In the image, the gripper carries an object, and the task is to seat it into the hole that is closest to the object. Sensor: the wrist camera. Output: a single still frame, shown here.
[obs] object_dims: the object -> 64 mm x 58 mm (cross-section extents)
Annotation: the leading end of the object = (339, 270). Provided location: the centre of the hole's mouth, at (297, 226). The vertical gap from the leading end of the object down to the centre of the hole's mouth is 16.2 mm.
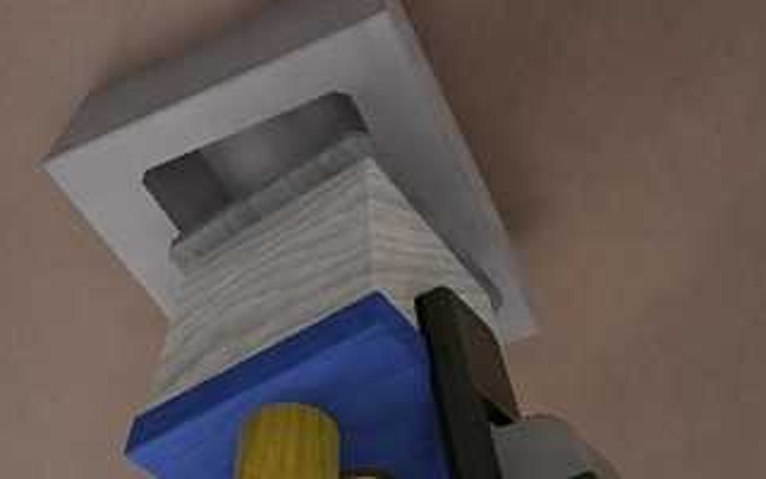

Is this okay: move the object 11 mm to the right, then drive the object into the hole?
No. That move goes the wrong way. Turn the object 11° clockwise, as seen from its rear end. Shift the object 11 mm to the left. Then guide it straight in.
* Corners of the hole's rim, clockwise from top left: (135, 174), (345, 86), (446, 273), (259, 337)
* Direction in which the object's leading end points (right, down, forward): [0.01, -0.48, 0.87]
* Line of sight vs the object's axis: 43°
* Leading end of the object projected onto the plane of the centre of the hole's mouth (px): (339, 228)
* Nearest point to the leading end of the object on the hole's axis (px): (293, 268)
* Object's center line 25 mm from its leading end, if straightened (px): (338, 352)
